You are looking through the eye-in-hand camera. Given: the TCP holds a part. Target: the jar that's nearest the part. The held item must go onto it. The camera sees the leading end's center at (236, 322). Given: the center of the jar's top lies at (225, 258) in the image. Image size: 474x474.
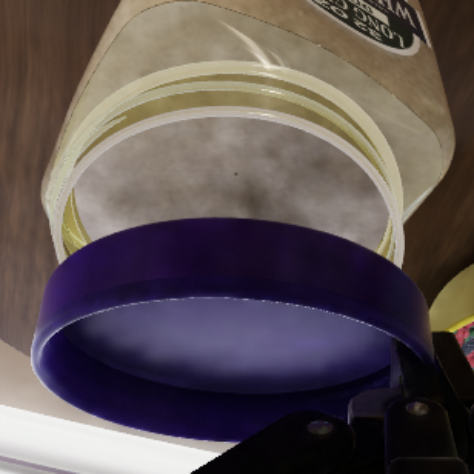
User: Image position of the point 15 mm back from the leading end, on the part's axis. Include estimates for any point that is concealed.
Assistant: (234, 380)
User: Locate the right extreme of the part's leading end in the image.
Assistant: (423, 334)
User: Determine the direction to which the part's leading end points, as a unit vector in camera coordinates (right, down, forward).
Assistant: [0.00, -0.92, 0.40]
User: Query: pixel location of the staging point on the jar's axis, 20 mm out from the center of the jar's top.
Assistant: (219, 320)
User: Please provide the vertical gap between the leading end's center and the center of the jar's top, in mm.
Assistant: 13.8 mm
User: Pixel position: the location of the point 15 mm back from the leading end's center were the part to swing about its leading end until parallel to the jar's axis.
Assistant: (232, 372)
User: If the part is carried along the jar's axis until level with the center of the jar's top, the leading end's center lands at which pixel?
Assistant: (240, 280)
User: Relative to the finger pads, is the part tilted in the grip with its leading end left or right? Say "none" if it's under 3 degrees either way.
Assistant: none
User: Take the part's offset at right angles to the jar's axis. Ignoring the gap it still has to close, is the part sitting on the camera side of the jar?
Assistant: No
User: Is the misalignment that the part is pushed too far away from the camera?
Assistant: Yes
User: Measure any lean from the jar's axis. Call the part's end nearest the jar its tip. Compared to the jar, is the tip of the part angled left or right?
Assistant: Left.
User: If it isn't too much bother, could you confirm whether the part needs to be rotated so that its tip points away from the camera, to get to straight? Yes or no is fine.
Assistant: Yes
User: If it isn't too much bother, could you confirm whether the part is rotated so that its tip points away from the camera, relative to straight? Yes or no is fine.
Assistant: No
